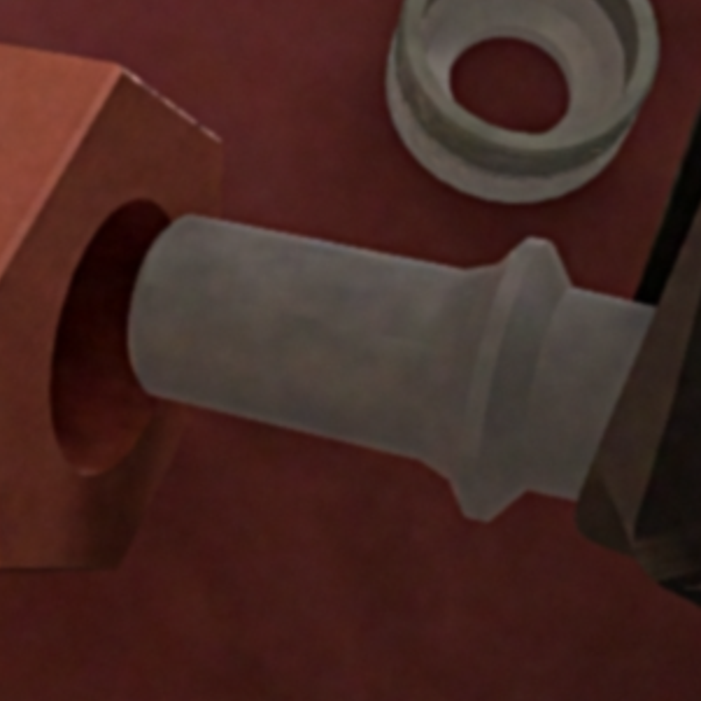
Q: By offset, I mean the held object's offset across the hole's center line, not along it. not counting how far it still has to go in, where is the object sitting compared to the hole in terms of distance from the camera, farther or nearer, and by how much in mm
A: farther, 3.3 mm
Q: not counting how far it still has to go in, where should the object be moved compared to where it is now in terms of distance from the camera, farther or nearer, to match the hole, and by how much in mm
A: nearer, 3.3 mm
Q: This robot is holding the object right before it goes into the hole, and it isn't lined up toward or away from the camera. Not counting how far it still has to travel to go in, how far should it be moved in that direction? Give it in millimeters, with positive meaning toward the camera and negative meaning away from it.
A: +3.3 mm
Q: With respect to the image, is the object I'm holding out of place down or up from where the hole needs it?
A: up
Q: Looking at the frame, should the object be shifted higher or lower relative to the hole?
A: Lower
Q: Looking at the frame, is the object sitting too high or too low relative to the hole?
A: Too high
